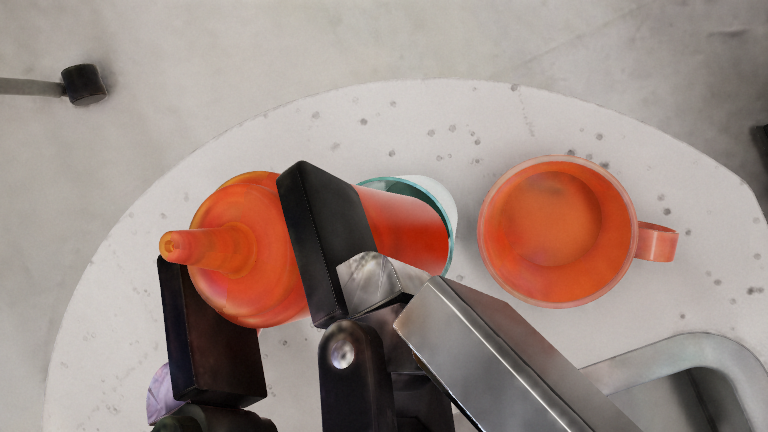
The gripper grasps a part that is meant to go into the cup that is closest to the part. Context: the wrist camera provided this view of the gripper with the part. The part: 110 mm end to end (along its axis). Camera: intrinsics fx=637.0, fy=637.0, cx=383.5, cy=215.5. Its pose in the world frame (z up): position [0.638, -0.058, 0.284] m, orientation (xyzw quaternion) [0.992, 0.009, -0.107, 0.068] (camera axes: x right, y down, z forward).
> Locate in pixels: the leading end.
[402, 245]
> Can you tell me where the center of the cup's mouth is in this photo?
[386, 244]
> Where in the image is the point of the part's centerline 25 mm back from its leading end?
[374, 250]
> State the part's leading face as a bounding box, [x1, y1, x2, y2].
[356, 195, 449, 294]
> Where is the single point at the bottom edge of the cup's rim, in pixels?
[385, 307]
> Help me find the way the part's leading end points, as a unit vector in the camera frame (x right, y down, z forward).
[0.36, -0.02, 0.93]
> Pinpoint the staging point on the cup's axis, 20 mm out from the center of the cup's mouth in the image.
[373, 255]
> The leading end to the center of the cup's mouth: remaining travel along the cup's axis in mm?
6 mm
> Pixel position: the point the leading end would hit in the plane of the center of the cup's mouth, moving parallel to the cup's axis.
[405, 242]
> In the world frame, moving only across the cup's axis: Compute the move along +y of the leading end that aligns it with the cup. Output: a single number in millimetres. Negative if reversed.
-1
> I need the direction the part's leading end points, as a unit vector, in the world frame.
[0.16, -0.10, -0.98]
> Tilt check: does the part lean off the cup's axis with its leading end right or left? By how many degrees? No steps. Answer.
9° right
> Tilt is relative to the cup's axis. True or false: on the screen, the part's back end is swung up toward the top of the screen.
True
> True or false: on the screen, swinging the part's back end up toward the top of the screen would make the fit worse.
True
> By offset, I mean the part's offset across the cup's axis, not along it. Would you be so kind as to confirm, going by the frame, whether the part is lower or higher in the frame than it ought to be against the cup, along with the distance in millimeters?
Higher, 1 mm
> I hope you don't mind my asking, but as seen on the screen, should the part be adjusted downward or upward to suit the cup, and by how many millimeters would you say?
Downward, 1 mm
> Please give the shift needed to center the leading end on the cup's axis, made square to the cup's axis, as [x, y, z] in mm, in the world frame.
[-7.0, -1.0, 0.0]
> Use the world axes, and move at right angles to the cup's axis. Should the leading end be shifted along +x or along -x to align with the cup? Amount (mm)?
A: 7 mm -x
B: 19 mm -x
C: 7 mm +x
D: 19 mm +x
A
